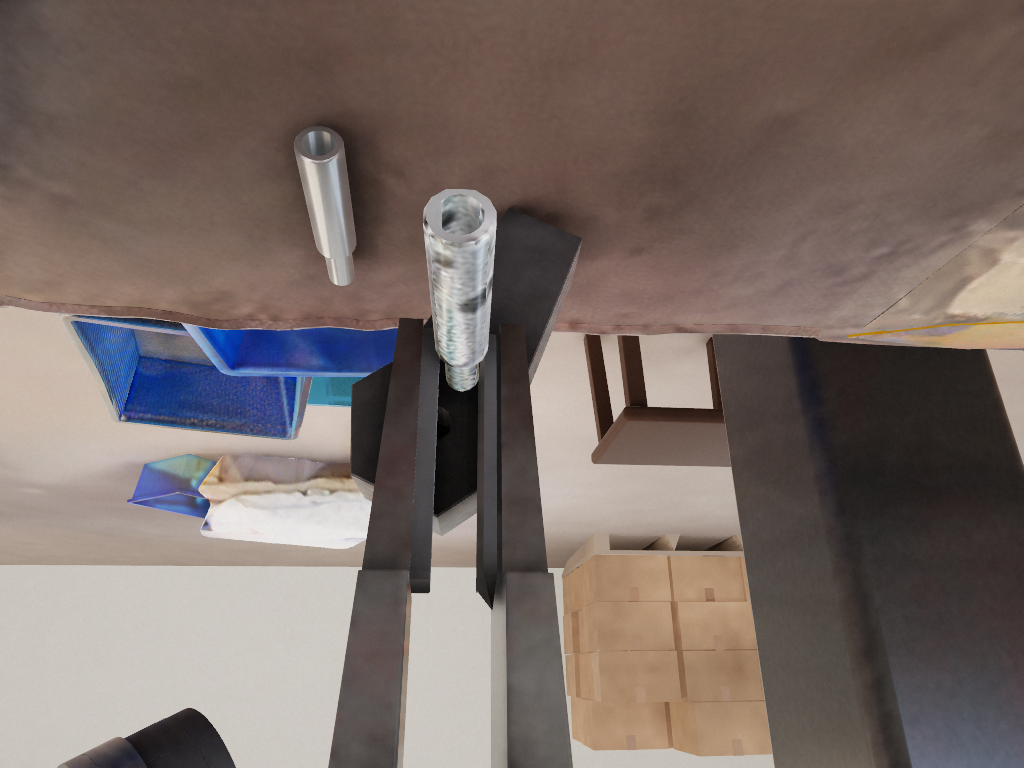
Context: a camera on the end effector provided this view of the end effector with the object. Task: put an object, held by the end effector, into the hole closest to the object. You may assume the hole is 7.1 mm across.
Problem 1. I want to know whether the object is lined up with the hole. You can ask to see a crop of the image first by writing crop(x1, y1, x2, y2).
crop(370, 290, 570, 490)
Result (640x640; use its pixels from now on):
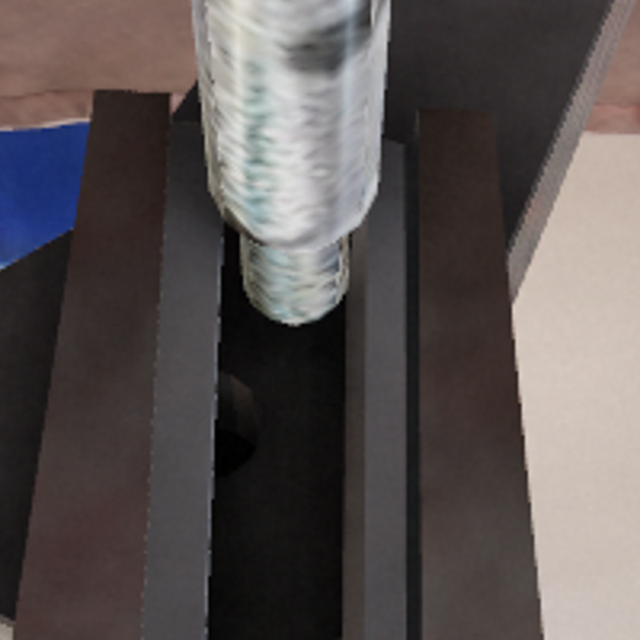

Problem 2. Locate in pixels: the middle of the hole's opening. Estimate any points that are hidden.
(202, 424)

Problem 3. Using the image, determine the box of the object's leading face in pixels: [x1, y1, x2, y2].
[244, 231, 347, 327]

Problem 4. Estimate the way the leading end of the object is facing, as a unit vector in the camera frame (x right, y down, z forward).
[-0.06, 0.38, 0.92]

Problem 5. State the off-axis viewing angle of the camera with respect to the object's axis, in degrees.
23

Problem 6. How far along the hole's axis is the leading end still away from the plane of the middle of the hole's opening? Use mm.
4 mm

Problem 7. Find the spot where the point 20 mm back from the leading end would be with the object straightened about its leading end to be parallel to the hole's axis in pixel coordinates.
(289, 117)

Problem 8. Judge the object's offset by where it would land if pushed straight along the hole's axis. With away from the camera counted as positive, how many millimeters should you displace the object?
-7 mm

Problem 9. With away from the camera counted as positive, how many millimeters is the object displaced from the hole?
7 mm
